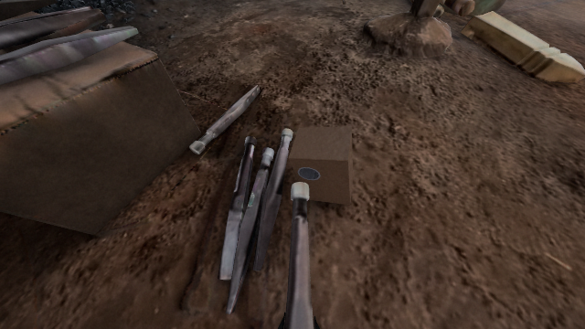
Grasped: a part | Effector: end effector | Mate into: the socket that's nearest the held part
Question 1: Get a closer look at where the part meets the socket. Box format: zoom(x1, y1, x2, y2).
zoom(250, 150, 350, 250)
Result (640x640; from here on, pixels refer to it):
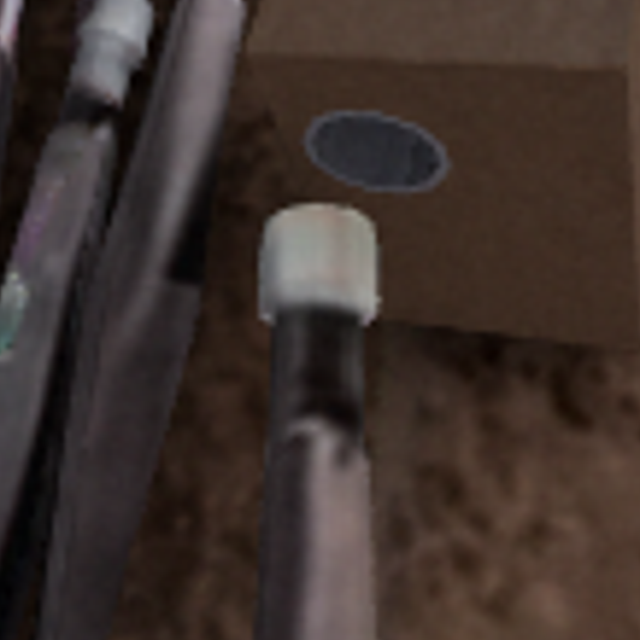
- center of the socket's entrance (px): [374, 153]
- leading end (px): [319, 228]
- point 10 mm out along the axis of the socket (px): [362, 201]
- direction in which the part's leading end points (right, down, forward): [0.04, -0.76, 0.65]
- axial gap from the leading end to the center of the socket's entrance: 12.4 mm
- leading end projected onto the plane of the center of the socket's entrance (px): [335, 170]
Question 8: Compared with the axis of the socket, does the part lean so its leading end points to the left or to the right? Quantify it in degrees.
left, 12.1 degrees
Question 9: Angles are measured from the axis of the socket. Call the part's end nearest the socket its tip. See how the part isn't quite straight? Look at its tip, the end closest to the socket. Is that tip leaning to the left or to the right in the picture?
Left
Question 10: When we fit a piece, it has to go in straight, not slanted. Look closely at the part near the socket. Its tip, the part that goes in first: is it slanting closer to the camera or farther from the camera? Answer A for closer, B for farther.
B
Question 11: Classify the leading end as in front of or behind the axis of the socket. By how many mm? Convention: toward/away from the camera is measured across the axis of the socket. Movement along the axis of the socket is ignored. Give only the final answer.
behind, 9.3 mm
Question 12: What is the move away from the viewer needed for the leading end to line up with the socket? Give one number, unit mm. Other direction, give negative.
-9.3
